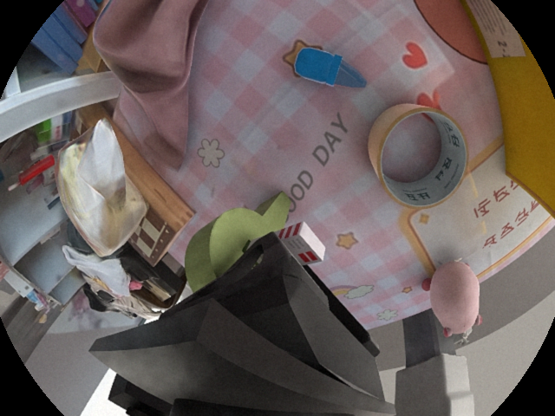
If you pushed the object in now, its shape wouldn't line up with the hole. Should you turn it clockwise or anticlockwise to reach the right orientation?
Turn it clockwise.
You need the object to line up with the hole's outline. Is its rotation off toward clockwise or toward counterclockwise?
It's off toward counterclockwise.
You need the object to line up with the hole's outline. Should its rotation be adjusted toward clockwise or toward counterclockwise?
It should be adjusted toward clockwise.
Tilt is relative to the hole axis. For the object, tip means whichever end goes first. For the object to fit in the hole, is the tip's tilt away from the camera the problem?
Yes
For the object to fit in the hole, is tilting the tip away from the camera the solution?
No
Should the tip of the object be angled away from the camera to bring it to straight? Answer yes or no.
no
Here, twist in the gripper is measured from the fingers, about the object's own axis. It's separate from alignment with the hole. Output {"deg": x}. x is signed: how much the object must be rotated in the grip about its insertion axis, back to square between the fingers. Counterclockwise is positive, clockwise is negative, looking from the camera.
{"deg": -5.3}
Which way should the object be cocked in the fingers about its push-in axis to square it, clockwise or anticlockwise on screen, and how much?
clockwise, 5.3°
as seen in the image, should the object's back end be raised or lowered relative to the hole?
it should be raised.
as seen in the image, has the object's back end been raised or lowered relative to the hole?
it's been lowered.
